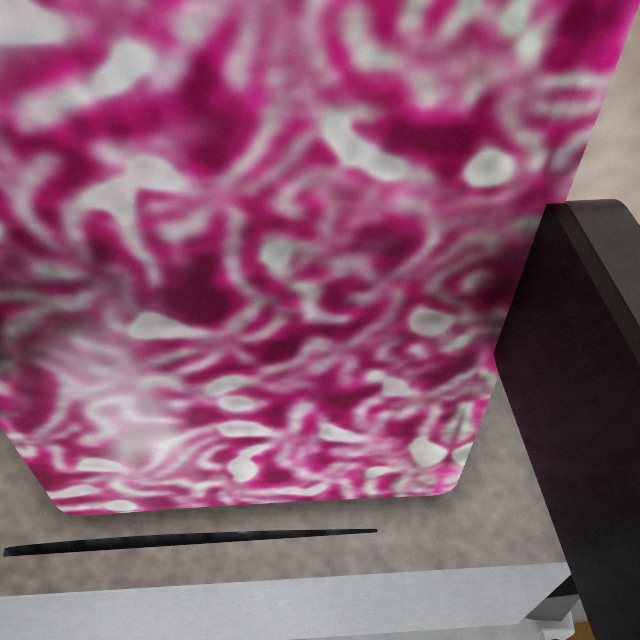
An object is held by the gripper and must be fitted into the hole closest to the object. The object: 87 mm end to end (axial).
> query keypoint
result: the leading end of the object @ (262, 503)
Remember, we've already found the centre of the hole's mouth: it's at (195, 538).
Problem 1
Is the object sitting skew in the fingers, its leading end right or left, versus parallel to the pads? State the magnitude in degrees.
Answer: 0 degrees

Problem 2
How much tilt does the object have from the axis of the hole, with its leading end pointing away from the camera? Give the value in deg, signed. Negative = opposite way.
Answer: -3

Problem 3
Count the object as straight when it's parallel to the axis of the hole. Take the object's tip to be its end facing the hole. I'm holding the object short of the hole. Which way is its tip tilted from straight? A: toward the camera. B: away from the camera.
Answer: A

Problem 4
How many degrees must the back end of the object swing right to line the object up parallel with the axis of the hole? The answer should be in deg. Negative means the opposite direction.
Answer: 1

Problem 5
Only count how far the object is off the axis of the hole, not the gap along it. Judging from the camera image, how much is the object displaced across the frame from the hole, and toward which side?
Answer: 11 mm toward the right

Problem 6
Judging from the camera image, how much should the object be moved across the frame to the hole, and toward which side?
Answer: 11 mm toward the left

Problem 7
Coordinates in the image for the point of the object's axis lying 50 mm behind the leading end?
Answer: (237, 263)

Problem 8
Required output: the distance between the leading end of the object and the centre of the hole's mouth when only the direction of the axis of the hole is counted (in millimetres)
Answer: 10 mm

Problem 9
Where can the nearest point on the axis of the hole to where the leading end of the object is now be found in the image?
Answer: (187, 512)

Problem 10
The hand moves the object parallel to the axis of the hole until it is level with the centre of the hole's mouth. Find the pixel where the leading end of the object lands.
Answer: (263, 529)

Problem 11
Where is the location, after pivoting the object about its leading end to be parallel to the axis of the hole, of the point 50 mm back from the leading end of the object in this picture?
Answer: (248, 280)

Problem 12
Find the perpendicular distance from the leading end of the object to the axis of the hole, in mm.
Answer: 11 mm

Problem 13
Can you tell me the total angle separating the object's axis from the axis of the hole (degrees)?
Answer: 3 degrees
